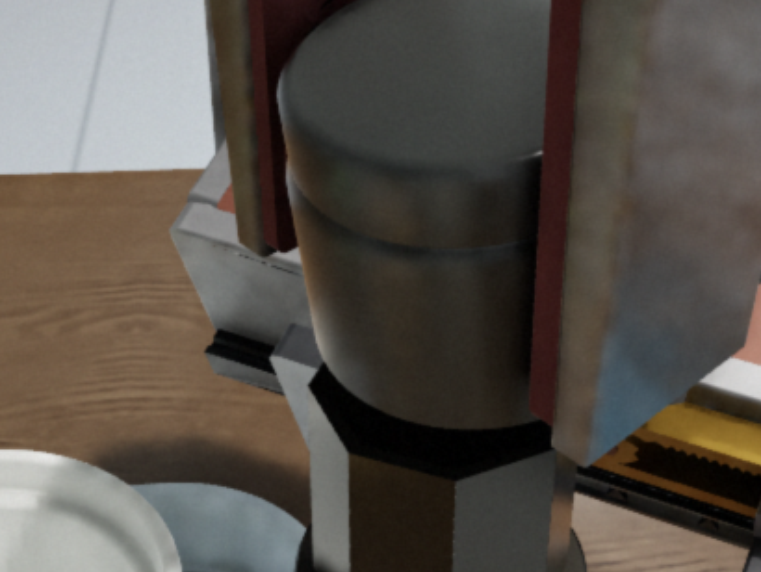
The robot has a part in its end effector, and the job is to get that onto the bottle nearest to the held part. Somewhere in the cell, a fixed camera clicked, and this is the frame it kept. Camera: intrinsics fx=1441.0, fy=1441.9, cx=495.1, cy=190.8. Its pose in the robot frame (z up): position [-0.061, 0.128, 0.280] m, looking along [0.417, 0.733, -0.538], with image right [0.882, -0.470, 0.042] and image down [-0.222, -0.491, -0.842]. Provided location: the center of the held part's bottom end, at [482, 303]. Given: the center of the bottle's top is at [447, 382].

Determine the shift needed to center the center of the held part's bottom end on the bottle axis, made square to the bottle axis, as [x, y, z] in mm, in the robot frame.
[-4.1, -1.3, 0.0]

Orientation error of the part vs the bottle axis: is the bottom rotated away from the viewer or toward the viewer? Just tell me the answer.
Away

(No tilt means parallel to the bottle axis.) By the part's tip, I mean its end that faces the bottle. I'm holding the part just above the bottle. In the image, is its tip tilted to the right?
Yes

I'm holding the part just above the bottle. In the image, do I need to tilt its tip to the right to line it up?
No

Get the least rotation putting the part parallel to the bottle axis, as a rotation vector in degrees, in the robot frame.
[-2, 8, 0]

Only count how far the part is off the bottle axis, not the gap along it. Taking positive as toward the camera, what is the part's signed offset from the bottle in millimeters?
-3.1 mm

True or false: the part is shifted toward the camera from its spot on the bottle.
False

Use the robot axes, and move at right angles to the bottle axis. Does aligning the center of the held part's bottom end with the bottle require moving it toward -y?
Yes

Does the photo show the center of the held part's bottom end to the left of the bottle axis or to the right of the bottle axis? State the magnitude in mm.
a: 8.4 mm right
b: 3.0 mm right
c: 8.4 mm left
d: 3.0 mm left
b
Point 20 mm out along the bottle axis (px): [452, 203]
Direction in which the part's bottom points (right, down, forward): [0.06, 0.79, 0.61]
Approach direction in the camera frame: [-0.04, 0.84, 0.54]
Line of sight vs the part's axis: 47.7 degrees
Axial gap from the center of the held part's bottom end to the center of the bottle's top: 7.0 mm
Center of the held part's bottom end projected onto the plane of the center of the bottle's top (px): [479, 362]
